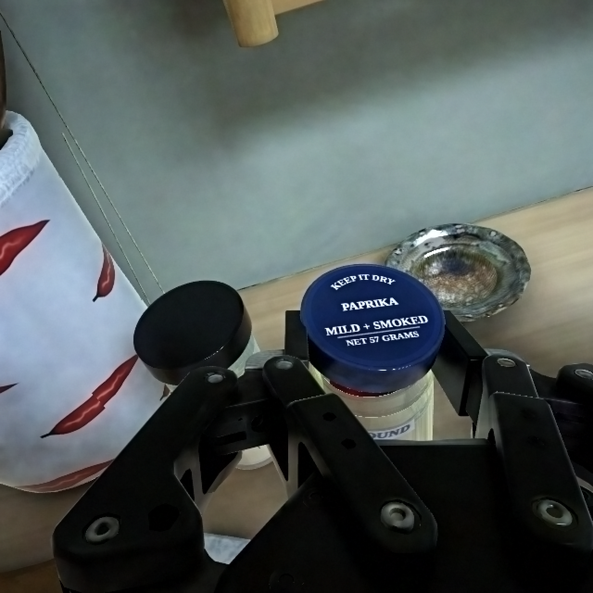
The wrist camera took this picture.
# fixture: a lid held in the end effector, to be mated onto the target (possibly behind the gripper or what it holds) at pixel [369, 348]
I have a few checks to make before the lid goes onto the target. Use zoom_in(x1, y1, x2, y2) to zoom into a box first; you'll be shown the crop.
zoom_in(290, 200, 550, 460)
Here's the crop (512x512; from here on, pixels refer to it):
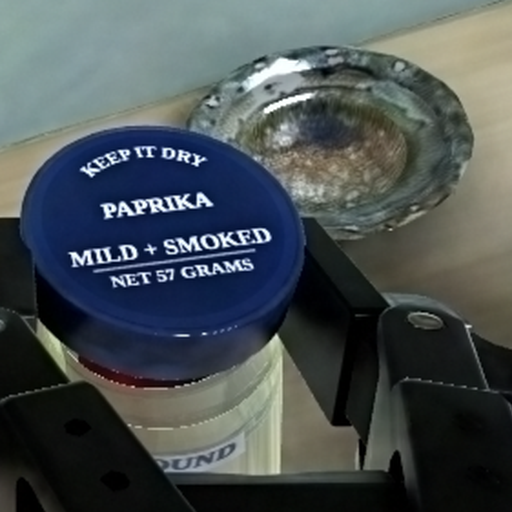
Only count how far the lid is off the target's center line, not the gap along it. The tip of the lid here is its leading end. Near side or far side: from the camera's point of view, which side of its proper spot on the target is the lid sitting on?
Far side
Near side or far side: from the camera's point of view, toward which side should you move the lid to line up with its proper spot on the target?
Near side
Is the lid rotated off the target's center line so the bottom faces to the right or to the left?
Left
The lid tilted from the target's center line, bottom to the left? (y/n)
Yes
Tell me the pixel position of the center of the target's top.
(156, 291)
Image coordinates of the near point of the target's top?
(172, 397)
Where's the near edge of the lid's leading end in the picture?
(170, 381)
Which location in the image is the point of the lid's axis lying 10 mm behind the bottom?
(159, 227)
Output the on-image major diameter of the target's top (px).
239
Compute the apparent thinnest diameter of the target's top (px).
192
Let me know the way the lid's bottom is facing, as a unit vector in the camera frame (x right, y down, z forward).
[-0.01, 0.69, 0.72]
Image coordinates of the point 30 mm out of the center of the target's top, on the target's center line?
(140, 185)
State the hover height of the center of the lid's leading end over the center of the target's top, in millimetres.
7.7
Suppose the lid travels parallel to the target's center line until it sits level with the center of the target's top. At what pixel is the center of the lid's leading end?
(156, 288)
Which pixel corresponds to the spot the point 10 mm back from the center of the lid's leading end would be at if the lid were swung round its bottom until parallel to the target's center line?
(147, 228)
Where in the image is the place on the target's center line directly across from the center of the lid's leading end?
(152, 267)
